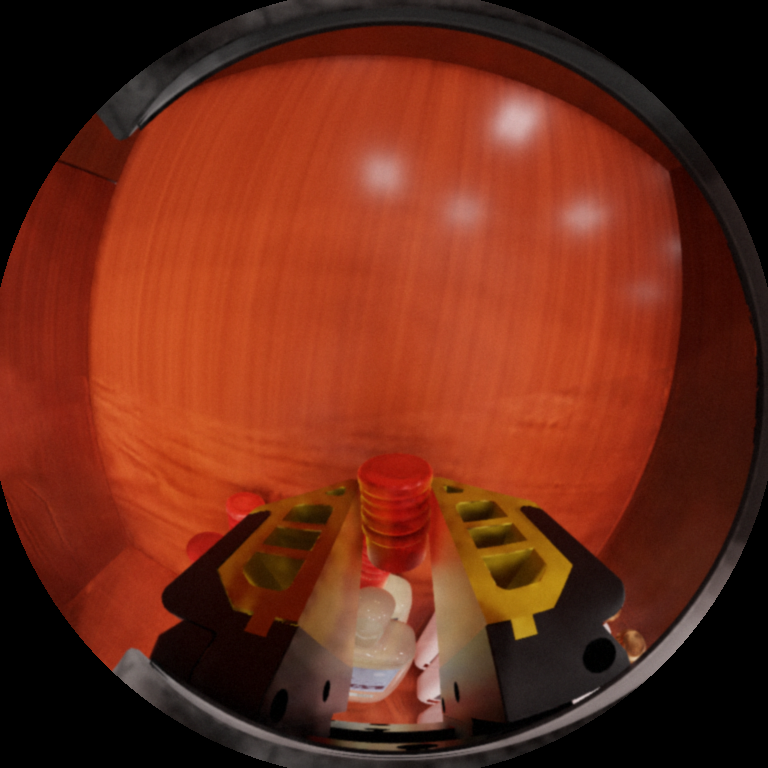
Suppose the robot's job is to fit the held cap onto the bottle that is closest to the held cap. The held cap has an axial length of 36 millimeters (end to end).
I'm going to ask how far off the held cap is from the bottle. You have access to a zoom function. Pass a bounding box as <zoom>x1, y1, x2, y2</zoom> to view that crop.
<zoom>240, 400, 500, 660</zoom>
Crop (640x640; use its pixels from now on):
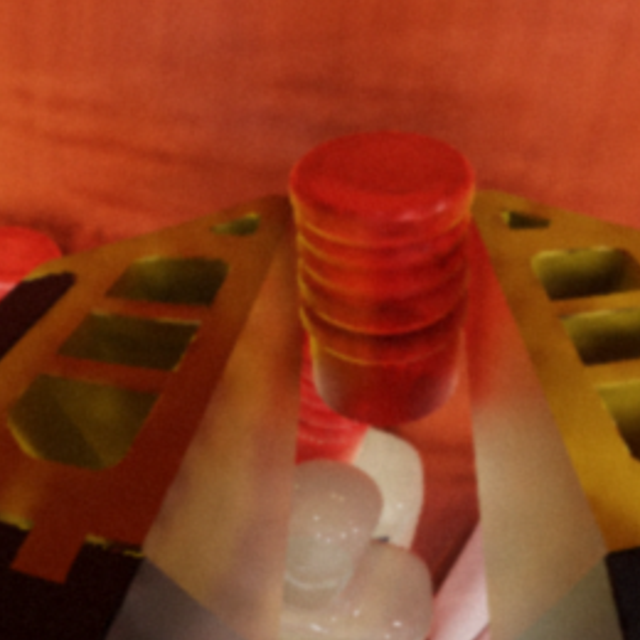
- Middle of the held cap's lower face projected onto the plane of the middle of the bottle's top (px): (350, 489)
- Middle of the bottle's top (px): (330, 498)
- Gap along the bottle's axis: 31.9 mm
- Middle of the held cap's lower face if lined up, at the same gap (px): (363, 386)
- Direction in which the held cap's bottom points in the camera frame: [0.04, 0.98, 0.18]
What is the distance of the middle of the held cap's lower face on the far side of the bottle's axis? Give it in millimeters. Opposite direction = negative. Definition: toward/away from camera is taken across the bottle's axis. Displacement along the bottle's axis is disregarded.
3.2
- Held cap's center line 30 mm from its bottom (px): (382, 211)
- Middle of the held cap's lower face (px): (386, 377)
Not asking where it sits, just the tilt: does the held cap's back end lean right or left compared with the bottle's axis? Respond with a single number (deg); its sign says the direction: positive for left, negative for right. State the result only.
11.7
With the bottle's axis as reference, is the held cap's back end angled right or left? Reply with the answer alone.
Left
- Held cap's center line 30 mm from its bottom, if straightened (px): (432, 215)
